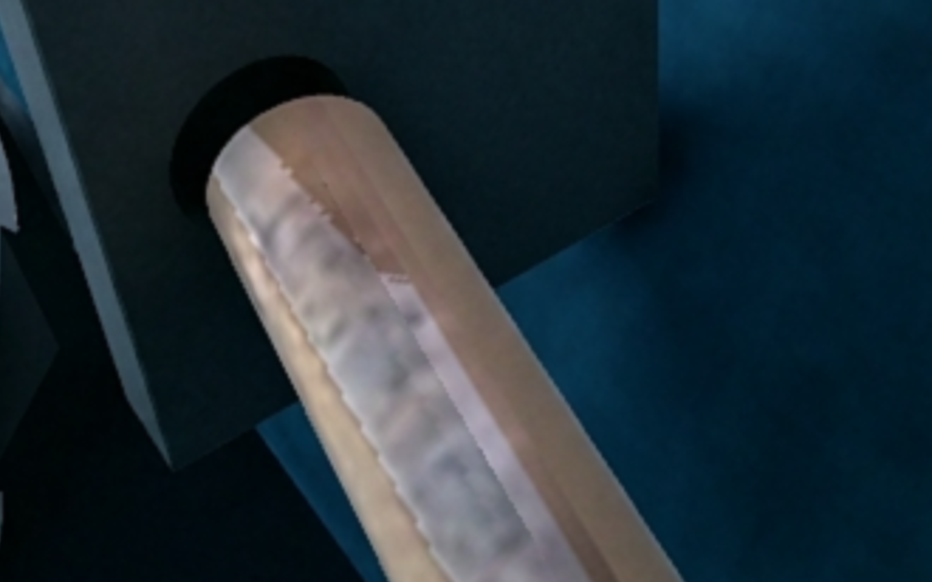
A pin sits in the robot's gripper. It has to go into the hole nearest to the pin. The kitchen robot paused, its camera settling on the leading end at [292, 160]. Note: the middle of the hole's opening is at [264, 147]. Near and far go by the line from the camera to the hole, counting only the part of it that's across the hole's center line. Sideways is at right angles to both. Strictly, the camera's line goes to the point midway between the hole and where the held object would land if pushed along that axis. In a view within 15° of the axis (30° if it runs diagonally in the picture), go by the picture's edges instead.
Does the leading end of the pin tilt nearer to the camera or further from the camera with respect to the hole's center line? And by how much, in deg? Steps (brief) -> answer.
If it were straight, the pin would be seen about 44° from end-on
It's seen about 50° from end-on
Its tail end leans 50 - 44 = 6° further from the camera, so its leading end points nearer to the camera
So: 6° nearer
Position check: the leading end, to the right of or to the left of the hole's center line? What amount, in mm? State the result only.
1.4 mm right
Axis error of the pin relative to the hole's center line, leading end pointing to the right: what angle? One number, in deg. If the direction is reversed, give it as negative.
11
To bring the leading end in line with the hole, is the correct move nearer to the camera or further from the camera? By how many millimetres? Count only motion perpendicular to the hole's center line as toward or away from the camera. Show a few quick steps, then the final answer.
Leading end at [292, 160], hole at [264, 147]
Gap along the axis ≈ 3.5 mm
Pushed straight in, it lands at [279, 147]
Its miss has a component of 10.3 px further from the camera
Scale that way ≈ 5.52 px/mm
Offset = 10.3 / 5.52 = 1.9 mm
So: 1.9 mm nearer
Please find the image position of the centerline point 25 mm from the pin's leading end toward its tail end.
[372, 300]
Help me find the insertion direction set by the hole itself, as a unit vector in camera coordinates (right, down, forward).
[-0.53, -0.43, 0.73]
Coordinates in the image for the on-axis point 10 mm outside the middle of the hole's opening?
[301, 186]
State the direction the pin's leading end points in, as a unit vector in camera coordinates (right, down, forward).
[-0.43, -0.61, 0.67]
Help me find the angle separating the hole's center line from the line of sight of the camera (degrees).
43
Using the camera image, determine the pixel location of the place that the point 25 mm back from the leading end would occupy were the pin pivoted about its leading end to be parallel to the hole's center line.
[394, 265]
